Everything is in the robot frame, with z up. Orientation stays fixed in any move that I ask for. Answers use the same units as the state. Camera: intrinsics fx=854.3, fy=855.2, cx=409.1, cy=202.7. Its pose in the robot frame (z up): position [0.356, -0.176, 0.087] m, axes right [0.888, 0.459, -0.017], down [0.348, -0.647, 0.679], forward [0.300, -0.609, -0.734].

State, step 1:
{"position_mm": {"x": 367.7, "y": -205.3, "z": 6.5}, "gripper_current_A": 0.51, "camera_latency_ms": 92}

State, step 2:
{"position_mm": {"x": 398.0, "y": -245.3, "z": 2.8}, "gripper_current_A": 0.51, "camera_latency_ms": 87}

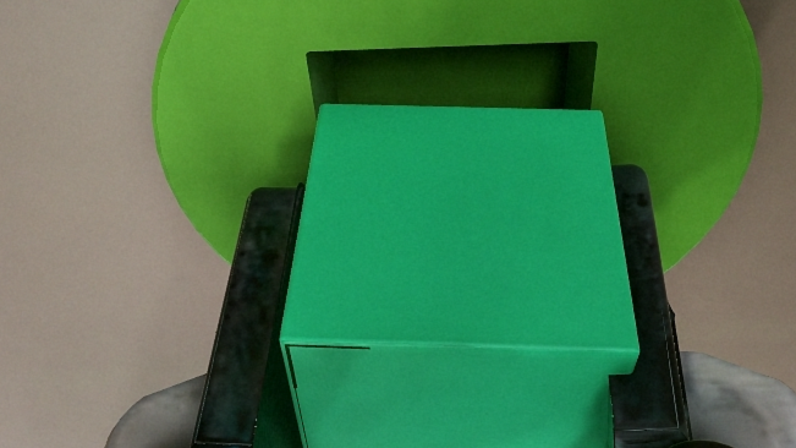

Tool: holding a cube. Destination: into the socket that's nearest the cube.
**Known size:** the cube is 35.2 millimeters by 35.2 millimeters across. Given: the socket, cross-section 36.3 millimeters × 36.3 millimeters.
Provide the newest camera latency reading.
87 ms

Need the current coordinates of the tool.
{"x": 398.0, "y": -245.3, "z": 2.8}

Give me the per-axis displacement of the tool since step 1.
{"x": 30.3, "y": -40.0, "z": -3.7}

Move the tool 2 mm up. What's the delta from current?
{"x": 0.0, "y": 0.0, "z": 2.0}
